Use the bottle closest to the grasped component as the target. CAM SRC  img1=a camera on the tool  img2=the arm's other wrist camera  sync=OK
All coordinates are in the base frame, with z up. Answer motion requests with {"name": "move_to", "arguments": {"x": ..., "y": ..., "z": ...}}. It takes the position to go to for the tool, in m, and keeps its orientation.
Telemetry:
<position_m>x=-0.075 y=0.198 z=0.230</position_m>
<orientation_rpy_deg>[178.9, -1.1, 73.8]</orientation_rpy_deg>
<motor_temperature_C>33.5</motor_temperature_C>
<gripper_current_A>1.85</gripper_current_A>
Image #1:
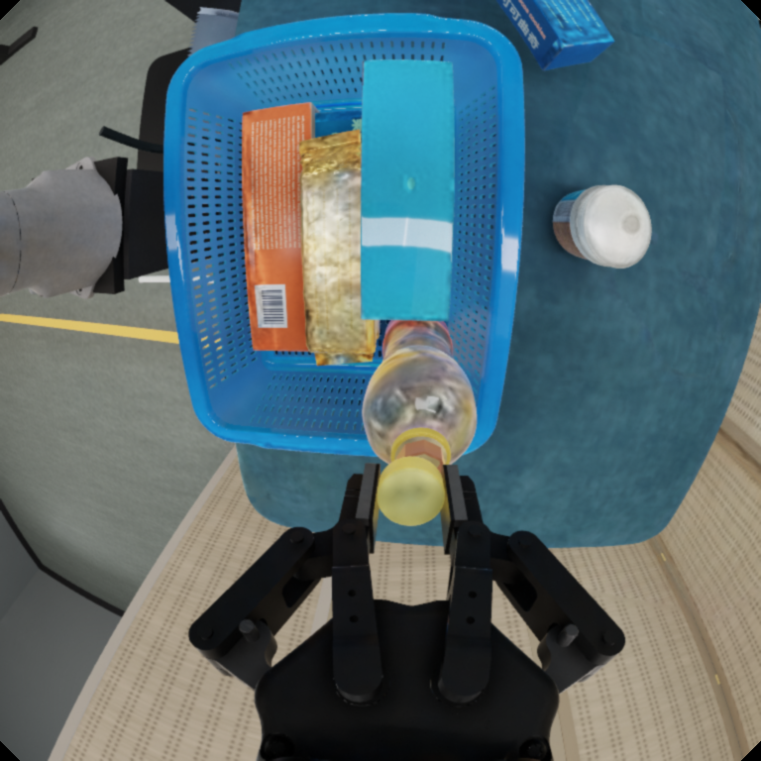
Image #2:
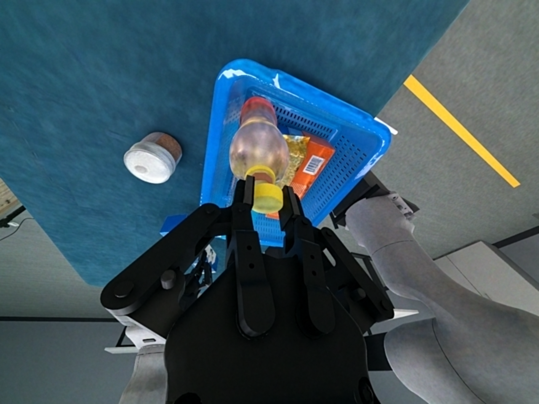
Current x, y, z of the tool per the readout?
x=-0.075 y=0.198 z=0.230
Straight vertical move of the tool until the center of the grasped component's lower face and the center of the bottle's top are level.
{"name": "move_to", "arguments": {"x": -0.075, "y": 0.198, "z": 0.223}}
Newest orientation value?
[178.9, -1.1, 73.8]
